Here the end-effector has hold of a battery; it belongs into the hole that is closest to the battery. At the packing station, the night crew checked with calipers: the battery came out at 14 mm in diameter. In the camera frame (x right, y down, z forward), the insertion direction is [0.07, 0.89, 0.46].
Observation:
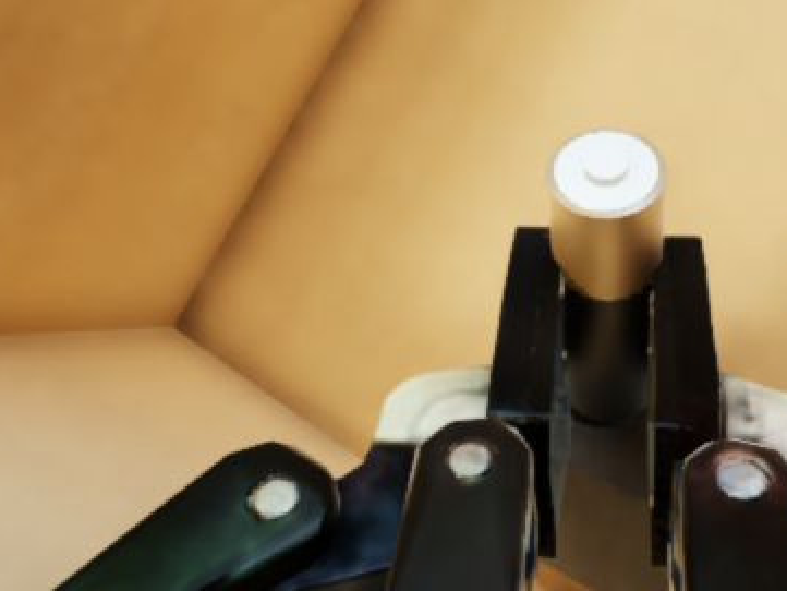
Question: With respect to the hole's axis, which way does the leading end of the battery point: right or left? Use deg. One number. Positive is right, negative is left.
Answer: -0.4
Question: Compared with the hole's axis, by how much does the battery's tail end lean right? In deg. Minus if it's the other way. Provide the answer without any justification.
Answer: 0.4
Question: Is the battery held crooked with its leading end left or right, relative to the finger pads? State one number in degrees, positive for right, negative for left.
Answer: 0.6
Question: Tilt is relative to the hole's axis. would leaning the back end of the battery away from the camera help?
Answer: yes
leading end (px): (608, 381)
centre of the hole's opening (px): (606, 395)
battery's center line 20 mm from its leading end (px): (607, 306)
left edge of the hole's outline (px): (556, 395)
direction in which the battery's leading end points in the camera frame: [0.08, 0.64, 0.76]
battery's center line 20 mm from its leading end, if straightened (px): (605, 267)
